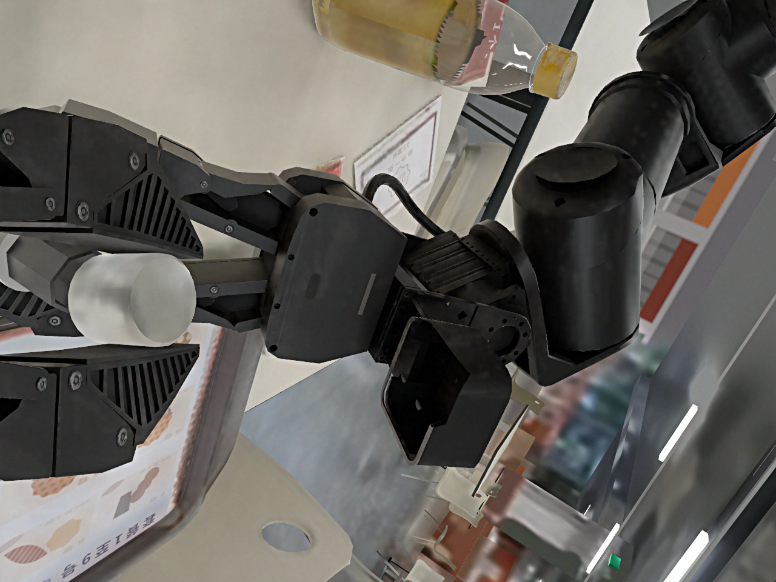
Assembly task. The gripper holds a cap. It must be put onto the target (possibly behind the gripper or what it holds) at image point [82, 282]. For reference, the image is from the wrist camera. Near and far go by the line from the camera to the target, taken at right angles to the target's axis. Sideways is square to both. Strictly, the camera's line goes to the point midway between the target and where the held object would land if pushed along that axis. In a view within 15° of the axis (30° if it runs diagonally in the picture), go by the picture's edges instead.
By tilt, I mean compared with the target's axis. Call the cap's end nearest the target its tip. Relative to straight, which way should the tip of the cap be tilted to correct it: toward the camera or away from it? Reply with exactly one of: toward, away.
toward
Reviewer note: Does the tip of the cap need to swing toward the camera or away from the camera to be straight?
The tip needs to swing 15.0° toward the camera.
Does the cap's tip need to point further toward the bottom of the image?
No
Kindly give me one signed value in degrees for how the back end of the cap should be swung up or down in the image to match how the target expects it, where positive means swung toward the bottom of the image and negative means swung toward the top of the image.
+21.0°
